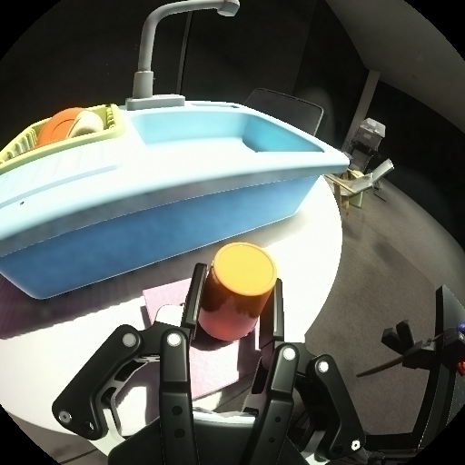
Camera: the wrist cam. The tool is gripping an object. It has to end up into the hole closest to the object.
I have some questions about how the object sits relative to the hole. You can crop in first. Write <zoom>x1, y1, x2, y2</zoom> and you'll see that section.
<zoom>120, 230, 260, 370</zoom>
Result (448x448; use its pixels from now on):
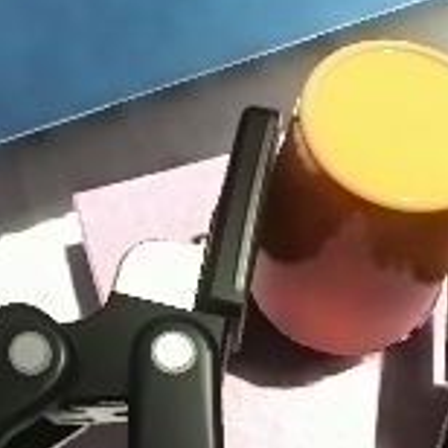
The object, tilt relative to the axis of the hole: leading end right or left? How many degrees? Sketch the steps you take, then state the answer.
Leading end at [342, 264]
50 mm back along its center line: [400, 128]
If it were straight, that would be at [394, 131]
The difference has a component of 4.8 px right
At about 6.85 px/mm, that's 4.8 / 6.85 = 0.7 mm
Its back end leans asin(0.7 / 50) = 1° that way, so its leading end points left
Answer: 1° left
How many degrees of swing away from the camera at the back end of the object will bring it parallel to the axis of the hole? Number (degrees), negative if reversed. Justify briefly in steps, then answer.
Leading end at [342, 264]
50 mm back along its center line: [400, 128]
If it were straight, that would be at [394, 131]
The difference has a component of 5.7 px away from the camera
At about 5.44 px/mm, that's 5.7 / 5.44 = 1.0 mm
Its back end leans asin(1.0 / 50) = 1° that way, so its leading end points toward the camera
Answer: -1
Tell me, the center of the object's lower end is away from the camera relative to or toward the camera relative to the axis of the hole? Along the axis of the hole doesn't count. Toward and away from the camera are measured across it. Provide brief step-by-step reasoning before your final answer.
Leading end at [342, 264], hole at [343, 256]
Gap along the axis ≈ 1.3 mm
Pushed straight in, it lands at [341, 266]
Its miss has a component of 10.1 px toward the camera
Scale that way ≈ 4.21 px/mm
Offset = 10.1 / 4.21 = 2.4 mm
Answer: Toward
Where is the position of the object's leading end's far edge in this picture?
[371, 189]
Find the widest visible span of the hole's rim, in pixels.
207
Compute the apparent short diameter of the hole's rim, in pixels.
184
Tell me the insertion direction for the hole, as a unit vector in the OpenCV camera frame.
[-0.17, 0.71, 0.69]
